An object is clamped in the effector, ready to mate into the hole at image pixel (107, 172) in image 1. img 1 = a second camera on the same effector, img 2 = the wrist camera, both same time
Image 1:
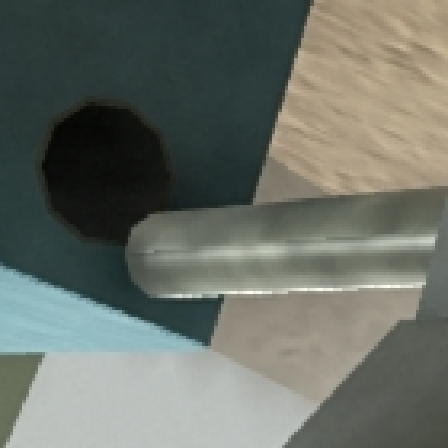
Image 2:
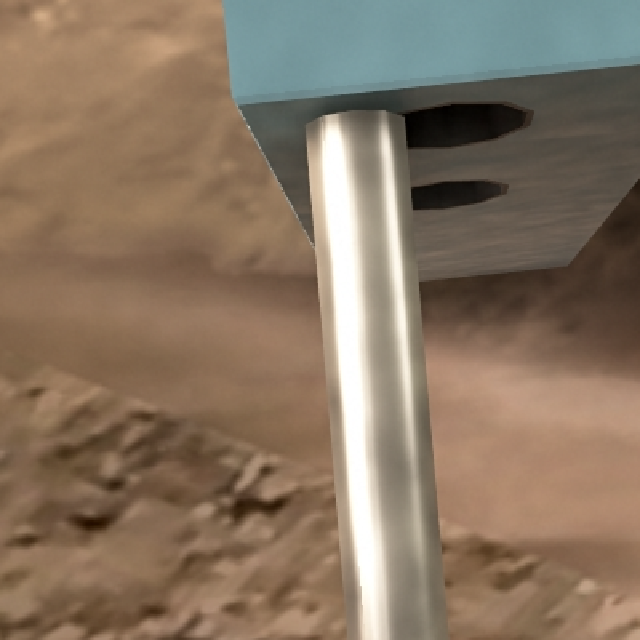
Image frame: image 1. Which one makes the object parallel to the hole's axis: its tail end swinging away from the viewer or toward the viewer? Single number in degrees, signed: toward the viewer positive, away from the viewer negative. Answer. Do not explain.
1
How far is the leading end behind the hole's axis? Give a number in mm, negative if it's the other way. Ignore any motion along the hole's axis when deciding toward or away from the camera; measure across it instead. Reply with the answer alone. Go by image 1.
4.9
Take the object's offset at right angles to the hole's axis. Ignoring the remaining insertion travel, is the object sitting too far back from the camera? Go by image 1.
Yes.
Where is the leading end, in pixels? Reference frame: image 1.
(162, 255)
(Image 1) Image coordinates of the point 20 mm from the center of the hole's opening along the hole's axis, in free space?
(228, 156)
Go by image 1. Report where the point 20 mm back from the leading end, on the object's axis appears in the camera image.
(287, 246)
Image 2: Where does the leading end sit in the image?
(355, 125)
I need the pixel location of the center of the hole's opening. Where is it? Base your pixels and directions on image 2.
(450, 127)
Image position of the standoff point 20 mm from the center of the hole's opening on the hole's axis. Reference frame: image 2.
(473, 341)
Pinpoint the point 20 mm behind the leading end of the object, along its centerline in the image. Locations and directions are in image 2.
(374, 353)
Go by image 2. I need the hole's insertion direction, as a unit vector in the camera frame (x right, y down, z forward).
[-0.10, -0.99, 0.04]
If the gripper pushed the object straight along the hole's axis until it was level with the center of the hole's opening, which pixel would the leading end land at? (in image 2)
(355, 118)
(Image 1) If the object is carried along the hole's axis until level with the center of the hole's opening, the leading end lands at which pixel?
(158, 255)
